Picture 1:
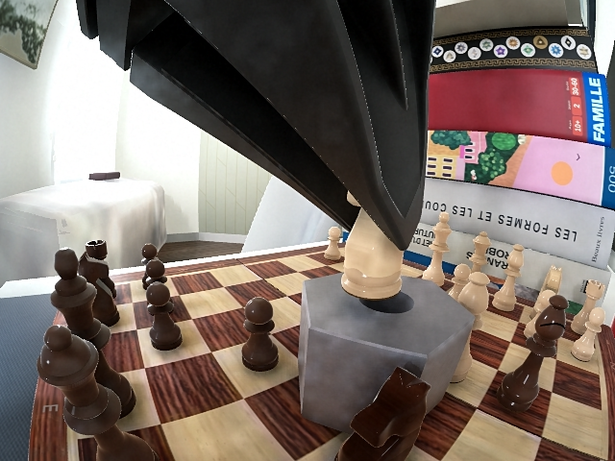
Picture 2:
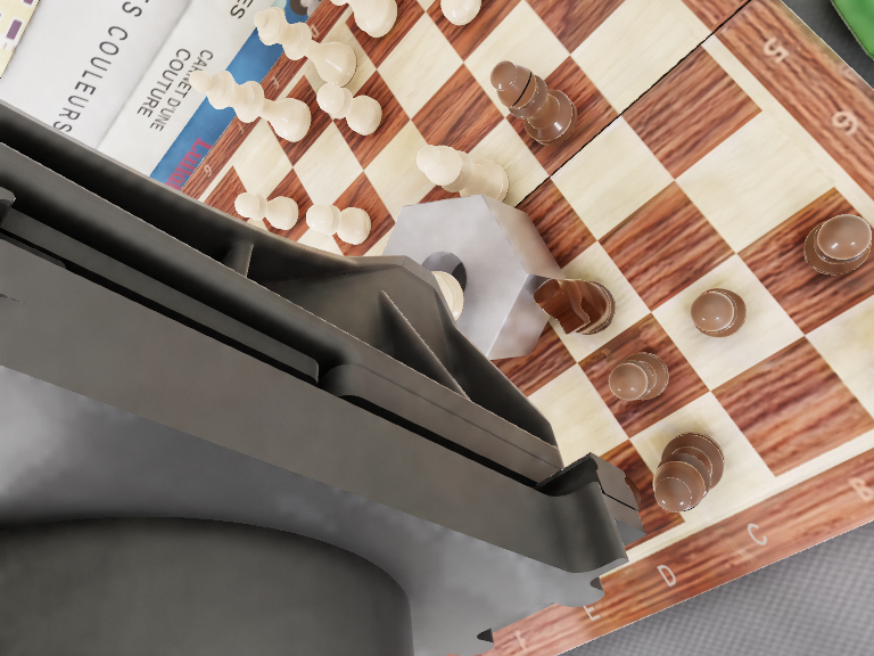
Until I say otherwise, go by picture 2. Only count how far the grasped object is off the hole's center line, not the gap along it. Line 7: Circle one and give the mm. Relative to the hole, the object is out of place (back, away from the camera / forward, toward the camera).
Forward, toward the camera, 3 mm

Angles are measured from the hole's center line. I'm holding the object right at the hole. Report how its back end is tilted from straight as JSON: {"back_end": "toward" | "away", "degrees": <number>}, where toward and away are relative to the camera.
{"back_end": "toward", "degrees": 2}

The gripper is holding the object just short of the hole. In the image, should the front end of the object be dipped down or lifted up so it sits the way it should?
down

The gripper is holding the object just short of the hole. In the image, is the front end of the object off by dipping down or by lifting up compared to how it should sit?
up

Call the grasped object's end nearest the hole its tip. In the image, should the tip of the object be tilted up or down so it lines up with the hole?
down

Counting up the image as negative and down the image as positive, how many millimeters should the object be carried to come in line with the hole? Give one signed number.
-6 mm

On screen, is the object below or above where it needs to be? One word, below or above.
below

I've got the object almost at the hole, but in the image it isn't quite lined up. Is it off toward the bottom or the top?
bottom
